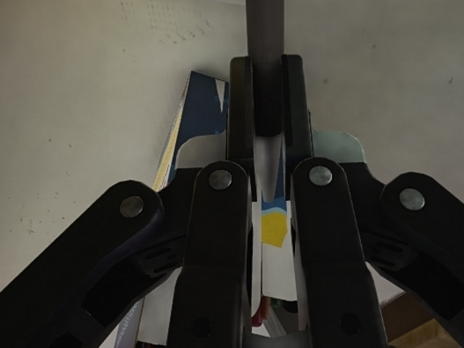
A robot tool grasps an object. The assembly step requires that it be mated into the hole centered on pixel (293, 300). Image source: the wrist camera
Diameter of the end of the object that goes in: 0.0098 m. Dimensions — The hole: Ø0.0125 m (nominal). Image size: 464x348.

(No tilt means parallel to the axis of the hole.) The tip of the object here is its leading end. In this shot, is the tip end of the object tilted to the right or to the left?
It's tilted to the right.
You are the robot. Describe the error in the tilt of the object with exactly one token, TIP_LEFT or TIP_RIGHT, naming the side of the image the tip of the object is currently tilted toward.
TIP_RIGHT
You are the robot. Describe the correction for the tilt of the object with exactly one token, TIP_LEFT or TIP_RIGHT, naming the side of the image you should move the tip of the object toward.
TIP_LEFT
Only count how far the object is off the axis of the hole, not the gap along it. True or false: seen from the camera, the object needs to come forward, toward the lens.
False
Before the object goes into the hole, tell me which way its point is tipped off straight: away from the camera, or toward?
Toward
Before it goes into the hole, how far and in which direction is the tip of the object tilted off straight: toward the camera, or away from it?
23° toward the camera
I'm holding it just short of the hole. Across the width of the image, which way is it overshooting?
To the left.
